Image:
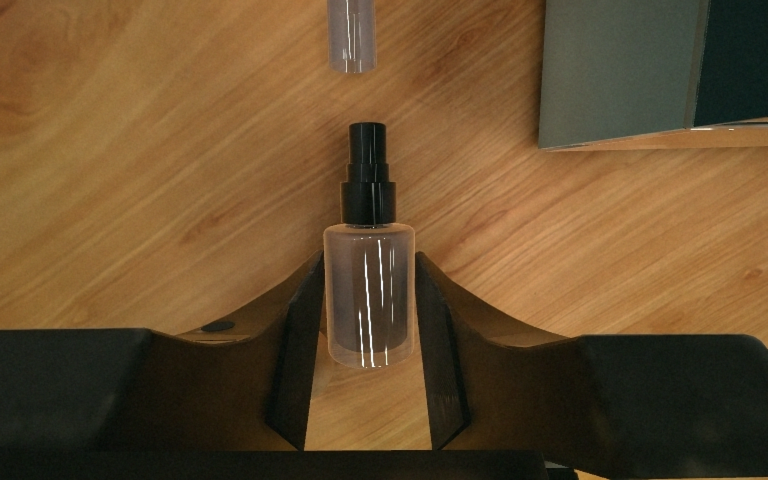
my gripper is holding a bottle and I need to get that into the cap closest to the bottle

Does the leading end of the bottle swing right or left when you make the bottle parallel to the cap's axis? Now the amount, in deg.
left, 1°
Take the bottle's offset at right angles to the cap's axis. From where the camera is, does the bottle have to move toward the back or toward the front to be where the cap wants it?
back
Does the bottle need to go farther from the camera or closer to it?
Farther from the camera, by 12.4 mm.
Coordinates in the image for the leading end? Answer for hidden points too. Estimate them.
(367, 124)
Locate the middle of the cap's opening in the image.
(353, 66)
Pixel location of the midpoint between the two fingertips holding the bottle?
(370, 246)
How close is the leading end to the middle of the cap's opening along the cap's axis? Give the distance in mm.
24.2 mm
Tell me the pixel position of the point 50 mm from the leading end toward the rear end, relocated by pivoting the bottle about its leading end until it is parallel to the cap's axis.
(370, 251)
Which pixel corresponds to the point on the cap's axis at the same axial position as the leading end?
(355, 128)
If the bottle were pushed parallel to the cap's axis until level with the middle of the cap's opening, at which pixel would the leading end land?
(365, 56)
